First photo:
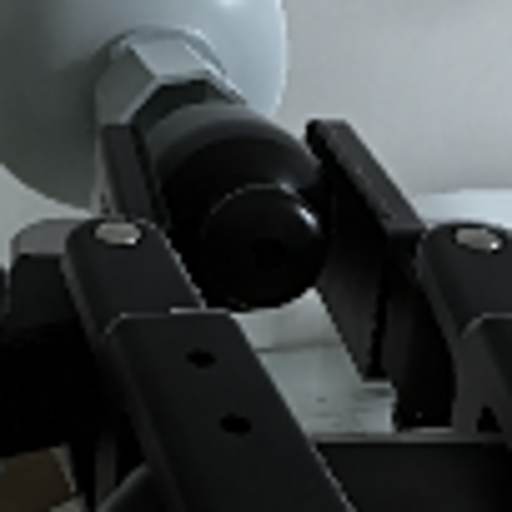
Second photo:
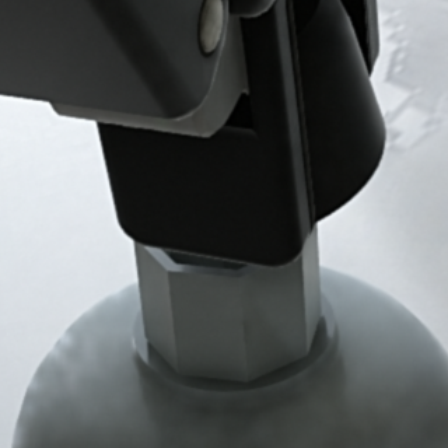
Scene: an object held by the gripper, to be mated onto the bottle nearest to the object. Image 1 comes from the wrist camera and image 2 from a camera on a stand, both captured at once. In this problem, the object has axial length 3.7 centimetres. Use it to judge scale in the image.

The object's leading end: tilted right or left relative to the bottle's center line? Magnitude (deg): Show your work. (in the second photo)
Leading end at (277, 166)
10 mm back along its center line: (251, 102)
If it were straight, that would be at (272, 95)
The difference has a component of 22.2 px left
At about 8.63 px/mm, that's 22.2 / 8.63 = 2.6 mm
Its tail end leans asin(2.6 / 10) = 15° that way, so its leading end points right
=> right, 15°
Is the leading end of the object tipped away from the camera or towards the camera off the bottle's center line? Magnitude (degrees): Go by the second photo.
away, 3°
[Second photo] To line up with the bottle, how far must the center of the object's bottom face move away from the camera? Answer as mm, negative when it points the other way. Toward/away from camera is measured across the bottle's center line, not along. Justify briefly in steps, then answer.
The second photo: leading end at (277, 166), bottle at (224, 222)
The first photo: leading end at (212, 187), bottle at (184, 134)
Let g be the gap along the axis, d the offset away from the second photo's camera, and s the offset to the right in the second photo
s ≈ 6.8 mm
In the second photo it looks 6.0 mm out along the axis: 0.81 g + 0.58 d - 0.01 s = 6.0
In the first photo it looks -1.7 mm across the axis (right is positive): 0.96 d - 0.29 s = -1.7
Solving: g = 7.3 mm, d = 0.3 mm
=> -0.3
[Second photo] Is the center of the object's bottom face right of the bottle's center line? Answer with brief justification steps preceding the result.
Leading end at (277, 166), bottle at (224, 222)
Gap along the axis ≈ 7.3 mm
Pushed straight on, it lands at (280, 216)
Its miss has a component of 55.5 px right
Scale that way ≈ 8.22 px/mm
Offset = 55.5 / 8.22 = 6.8 mm
=> yes
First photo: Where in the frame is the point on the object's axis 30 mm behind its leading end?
(256, 239)
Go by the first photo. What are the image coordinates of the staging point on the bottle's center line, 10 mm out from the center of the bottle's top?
(204, 159)
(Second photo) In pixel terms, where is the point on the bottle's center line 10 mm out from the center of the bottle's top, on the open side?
(219, 153)
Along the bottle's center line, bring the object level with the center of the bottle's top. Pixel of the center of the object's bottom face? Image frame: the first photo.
(198, 168)
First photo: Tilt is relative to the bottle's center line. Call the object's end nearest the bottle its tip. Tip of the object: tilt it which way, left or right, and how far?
8° to the left
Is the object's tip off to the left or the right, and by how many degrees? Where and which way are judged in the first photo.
The right, 8°
